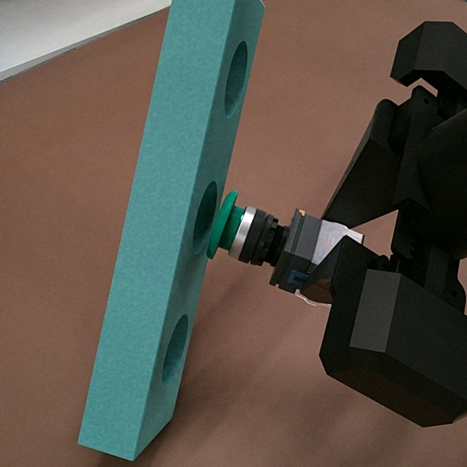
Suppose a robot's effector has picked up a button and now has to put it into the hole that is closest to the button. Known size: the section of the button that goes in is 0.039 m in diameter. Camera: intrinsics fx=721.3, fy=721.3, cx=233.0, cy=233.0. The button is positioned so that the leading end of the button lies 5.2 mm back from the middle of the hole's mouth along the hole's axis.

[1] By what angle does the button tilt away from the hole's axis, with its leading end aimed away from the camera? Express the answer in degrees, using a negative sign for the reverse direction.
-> -10
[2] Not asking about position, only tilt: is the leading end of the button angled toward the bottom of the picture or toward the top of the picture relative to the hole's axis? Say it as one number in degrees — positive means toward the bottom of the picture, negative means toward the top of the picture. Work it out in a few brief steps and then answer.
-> Leading end at (214, 222)
50 mm back along its center line: (301, 254)
If it were straight, that would be at (305, 244)
The difference has a component of 10.7 px toward the bottom of the picture
At about 1.89 px/mm, that's 10.7 / 1.89 = 5.7 mm
Its back end leans asin(5.7 / 50) = 7° that way, so its leading end points toward the top of the picture
Answer: -7
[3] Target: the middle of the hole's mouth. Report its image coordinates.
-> (205, 217)
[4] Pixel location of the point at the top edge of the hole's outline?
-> (214, 181)
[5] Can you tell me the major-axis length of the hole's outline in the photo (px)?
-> 76 px
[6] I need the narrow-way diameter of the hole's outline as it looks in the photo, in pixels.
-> 17 px
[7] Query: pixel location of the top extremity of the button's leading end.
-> (225, 193)
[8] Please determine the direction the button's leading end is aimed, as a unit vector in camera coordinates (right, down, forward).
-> [-0.94, -0.35, 0.01]
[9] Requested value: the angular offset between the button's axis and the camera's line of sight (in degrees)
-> 88°
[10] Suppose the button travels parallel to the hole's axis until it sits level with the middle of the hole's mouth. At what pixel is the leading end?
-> (205, 219)
